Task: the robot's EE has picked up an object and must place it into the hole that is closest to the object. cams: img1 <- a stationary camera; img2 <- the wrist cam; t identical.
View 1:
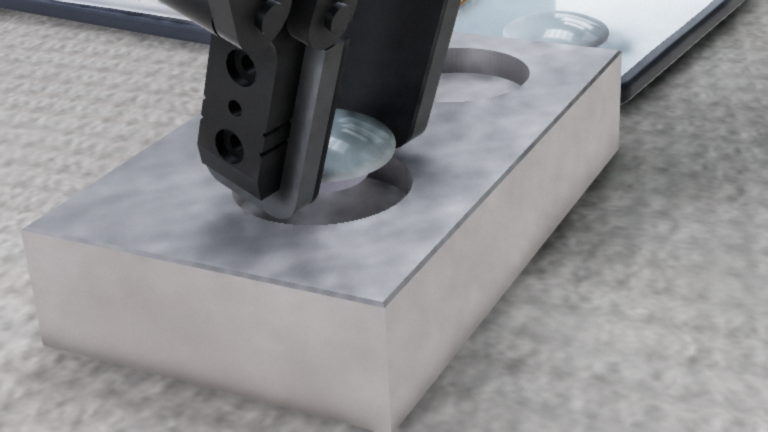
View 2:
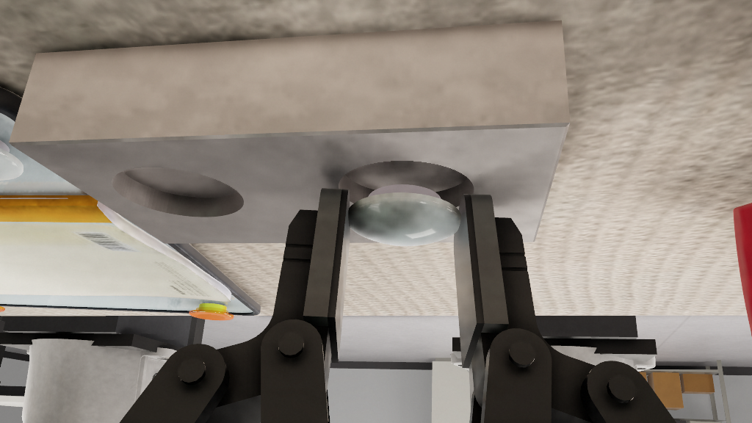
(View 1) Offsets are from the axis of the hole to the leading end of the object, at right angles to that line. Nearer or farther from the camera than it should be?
farther

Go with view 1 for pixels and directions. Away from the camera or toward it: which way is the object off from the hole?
away

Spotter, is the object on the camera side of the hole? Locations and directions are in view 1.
No

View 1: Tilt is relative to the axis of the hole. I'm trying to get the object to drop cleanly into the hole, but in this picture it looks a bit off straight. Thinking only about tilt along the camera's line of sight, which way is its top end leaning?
Toward the camera

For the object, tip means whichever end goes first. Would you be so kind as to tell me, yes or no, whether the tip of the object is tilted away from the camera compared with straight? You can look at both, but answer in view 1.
Yes

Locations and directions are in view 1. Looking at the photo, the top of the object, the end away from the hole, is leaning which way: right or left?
right

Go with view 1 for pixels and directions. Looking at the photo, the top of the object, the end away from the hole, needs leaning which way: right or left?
left
